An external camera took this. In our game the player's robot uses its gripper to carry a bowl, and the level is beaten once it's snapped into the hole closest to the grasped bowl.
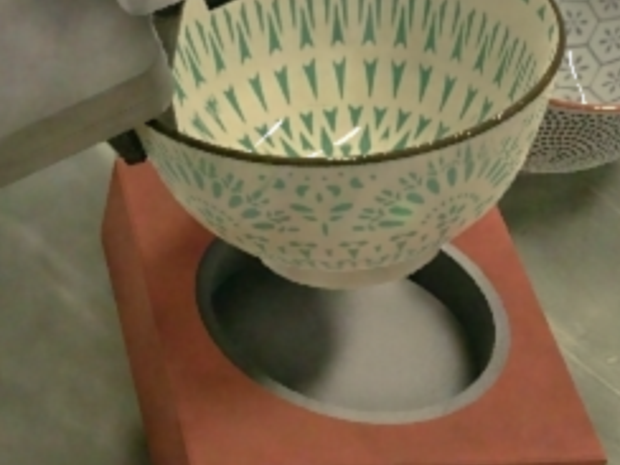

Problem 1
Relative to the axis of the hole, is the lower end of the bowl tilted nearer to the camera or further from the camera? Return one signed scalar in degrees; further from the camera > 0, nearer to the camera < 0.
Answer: -1
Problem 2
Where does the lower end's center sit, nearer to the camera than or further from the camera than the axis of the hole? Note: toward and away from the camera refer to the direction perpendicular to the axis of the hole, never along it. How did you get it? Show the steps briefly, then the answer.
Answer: Lower end at (350, 231), hole at (354, 306)
Gap along the axis ≈ 20.9 mm
Pushed straight in, it lands at (333, 288)
Its miss has a component of 11.9 px further from the camera
Scale that way ≈ 2.35 px/mm
Offset = 11.9 / 2.35 = 5.1 mm
=> further
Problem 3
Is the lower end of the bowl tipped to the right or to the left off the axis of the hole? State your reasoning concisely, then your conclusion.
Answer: Lower end at (350, 231)
50 mm back along its center line: (339, 74)
If it were straight, that would be at (392, 86)
The difference has a component of 54.2 px to the left
At about 3.89 px/mm, that's 54.2 / 3.89 = 13.9 mm
Its top leans asin(13.9 / 50) = 16° that way, so its lower end points to the right
=> right
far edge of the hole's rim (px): (379, 219)
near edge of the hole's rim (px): (326, 403)
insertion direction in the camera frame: [-0.26, 0.76, 0.60]
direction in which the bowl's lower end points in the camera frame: [0.01, 0.82, 0.57]
